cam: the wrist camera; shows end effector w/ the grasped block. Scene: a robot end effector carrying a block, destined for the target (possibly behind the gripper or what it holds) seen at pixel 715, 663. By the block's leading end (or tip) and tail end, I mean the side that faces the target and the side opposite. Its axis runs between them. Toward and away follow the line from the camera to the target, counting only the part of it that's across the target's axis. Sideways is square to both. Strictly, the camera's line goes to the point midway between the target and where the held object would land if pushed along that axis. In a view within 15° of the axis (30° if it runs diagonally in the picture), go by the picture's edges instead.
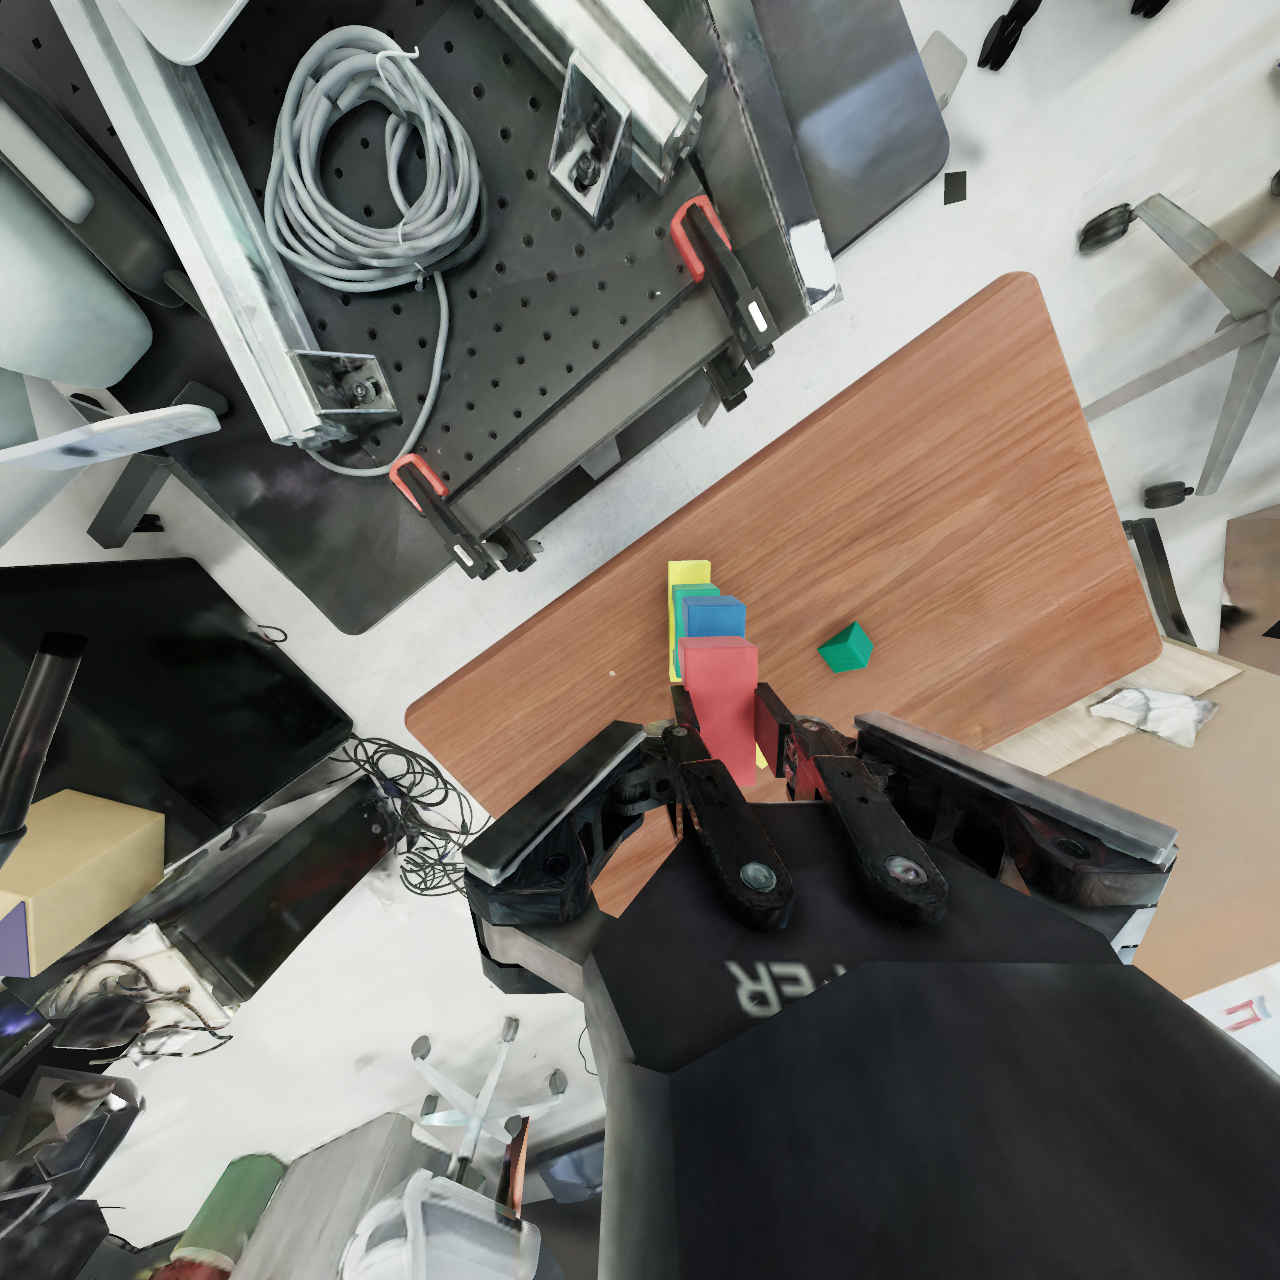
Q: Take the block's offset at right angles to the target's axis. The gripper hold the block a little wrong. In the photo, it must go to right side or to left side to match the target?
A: Right side
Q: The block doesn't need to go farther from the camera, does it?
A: No, it doesn't.
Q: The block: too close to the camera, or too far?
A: Too far
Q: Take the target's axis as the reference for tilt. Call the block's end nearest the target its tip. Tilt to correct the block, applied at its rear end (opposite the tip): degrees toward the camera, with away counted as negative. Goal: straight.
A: -6.2°
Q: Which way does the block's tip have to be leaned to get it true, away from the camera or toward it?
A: Toward
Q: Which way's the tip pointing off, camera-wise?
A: Away from the camera.
